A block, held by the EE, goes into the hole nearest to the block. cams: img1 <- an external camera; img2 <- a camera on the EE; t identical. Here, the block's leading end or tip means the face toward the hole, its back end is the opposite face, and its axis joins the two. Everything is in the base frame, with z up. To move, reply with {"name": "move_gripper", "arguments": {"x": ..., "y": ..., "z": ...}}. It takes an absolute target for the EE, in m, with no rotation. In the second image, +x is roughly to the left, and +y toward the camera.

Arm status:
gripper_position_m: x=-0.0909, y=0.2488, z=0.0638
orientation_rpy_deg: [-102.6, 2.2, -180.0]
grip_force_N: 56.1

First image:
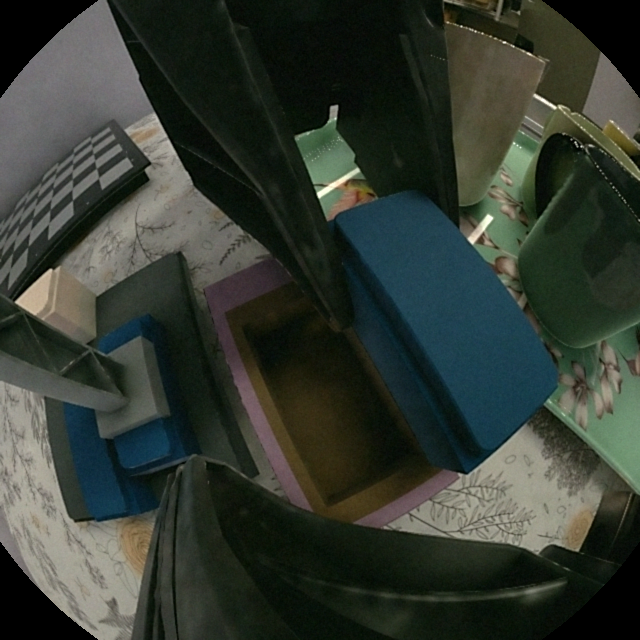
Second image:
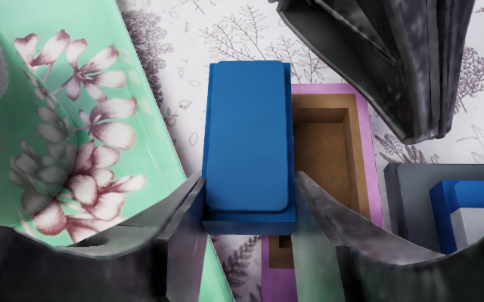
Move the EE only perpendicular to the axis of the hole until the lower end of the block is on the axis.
{"name": "move_gripper", "arguments": {"x": -0.1196, "y": 0.2493, "z": 0.0638}}
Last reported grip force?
56.1 N
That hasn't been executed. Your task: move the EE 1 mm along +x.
{"name": "move_gripper", "arguments": {"x": -0.0899, "y": 0.2488, "z": 0.0638}}
